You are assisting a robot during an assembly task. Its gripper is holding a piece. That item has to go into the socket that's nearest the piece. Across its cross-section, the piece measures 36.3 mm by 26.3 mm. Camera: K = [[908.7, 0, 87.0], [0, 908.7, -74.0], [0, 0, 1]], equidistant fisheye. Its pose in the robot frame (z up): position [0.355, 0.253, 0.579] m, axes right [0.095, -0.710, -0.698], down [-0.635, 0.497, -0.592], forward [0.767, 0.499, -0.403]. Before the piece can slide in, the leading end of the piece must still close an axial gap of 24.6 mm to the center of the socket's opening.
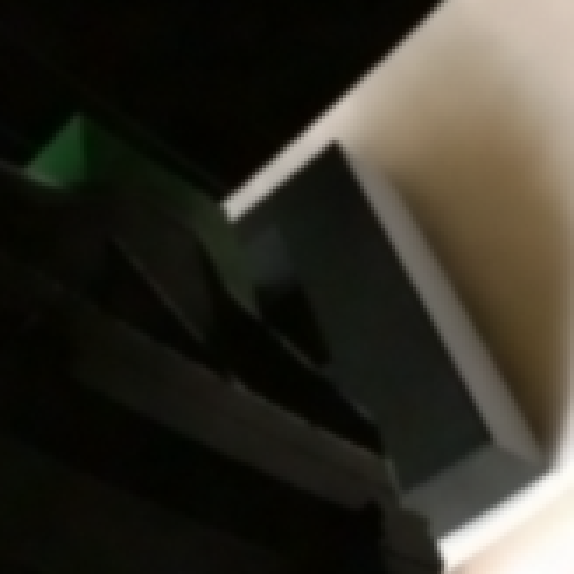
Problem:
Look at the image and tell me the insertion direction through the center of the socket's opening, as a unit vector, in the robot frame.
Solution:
[0.00, 0.00, -1.00]
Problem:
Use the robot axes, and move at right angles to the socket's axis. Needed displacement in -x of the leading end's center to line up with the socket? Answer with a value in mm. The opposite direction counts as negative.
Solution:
-7.1
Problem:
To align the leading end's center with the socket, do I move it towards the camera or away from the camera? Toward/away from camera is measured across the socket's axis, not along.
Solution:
away
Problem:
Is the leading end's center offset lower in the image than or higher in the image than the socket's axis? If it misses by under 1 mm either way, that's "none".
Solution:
lower
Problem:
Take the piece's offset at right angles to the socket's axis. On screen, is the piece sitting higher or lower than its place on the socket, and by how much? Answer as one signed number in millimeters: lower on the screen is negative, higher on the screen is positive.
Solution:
-1.9 mm
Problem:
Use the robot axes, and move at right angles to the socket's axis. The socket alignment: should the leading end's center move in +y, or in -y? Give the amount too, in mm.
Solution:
5.8 mm +y
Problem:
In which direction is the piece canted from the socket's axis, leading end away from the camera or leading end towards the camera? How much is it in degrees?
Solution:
9° towards
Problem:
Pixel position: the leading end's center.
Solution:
(197, 307)
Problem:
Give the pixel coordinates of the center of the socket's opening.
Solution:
(248, 325)
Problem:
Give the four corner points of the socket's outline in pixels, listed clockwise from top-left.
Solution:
(178, 295), (275, 222), (332, 359), (217, 433)
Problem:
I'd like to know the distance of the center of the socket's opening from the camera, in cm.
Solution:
20.3 cm
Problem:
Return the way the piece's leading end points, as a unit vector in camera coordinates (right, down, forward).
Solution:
[0.77, 0.59, 0.26]
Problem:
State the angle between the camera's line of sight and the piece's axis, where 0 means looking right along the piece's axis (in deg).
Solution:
56
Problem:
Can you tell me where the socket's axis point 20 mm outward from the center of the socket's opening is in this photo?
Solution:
(190, 293)
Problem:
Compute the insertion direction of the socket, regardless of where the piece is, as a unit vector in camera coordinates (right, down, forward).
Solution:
[0.70, 0.59, 0.40]
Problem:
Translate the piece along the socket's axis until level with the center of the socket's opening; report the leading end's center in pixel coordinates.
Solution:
(271, 347)
